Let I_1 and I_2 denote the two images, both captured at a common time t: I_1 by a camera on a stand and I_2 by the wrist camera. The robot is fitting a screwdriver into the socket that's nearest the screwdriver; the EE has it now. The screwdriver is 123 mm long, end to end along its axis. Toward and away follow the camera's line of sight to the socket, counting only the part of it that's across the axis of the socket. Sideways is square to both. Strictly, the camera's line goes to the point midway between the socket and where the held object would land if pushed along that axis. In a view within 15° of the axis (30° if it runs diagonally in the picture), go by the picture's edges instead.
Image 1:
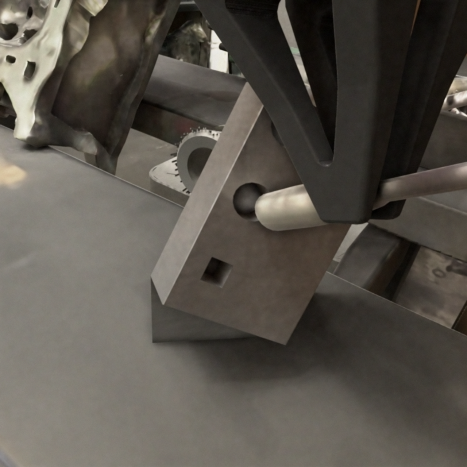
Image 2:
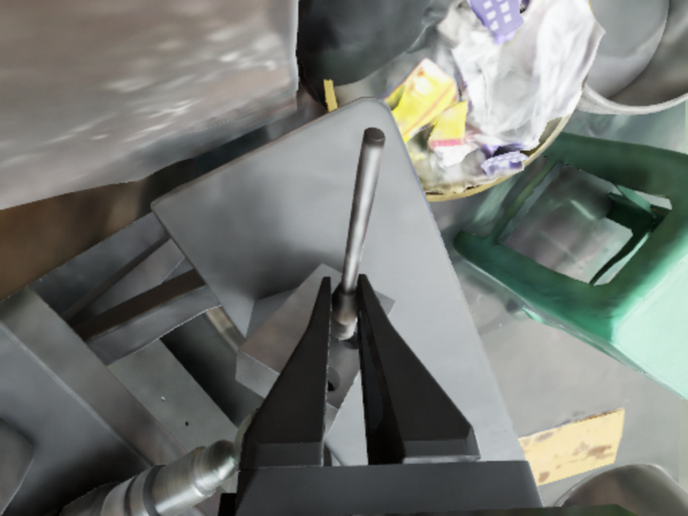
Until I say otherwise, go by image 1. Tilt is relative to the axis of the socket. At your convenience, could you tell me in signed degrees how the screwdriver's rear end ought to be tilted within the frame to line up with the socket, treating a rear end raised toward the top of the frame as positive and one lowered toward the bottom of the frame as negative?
-21°
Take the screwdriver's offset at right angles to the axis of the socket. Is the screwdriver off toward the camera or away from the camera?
away from the camera
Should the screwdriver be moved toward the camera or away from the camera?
toward the camera
